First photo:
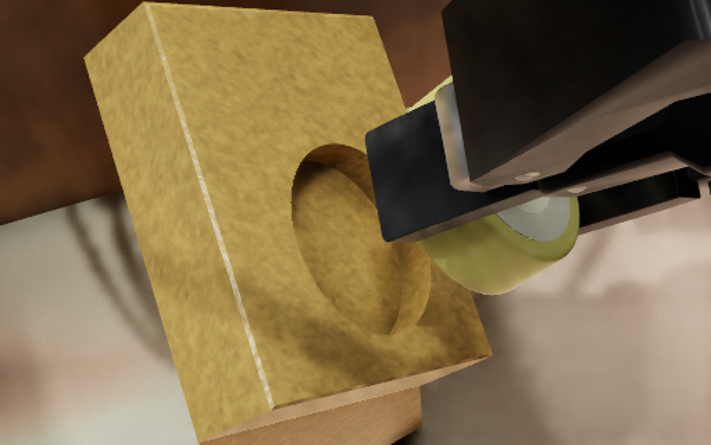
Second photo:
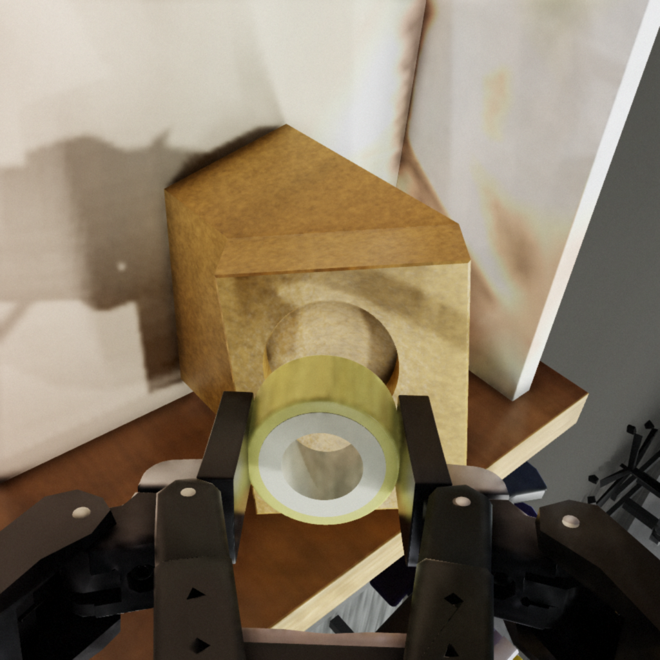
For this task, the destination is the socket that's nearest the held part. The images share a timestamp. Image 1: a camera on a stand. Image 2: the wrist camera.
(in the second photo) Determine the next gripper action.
Tilt the held part's rear end 4.8° closer to the camera, pivoting on its leading end. Shift the held part 0.9 mm right and 2.7 mm farther from the camera. Then slide it straight in.
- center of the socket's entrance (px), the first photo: (363, 237)
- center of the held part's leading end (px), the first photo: (456, 201)
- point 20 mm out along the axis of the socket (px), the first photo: (427, 201)
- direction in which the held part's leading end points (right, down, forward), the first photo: [-0.61, 0.45, 0.65]
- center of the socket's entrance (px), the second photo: (330, 369)
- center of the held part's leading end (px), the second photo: (325, 419)
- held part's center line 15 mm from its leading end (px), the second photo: (323, 463)
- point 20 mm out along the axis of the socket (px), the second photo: (328, 412)
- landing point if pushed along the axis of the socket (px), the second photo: (328, 361)
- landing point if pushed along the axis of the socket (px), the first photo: (369, 249)
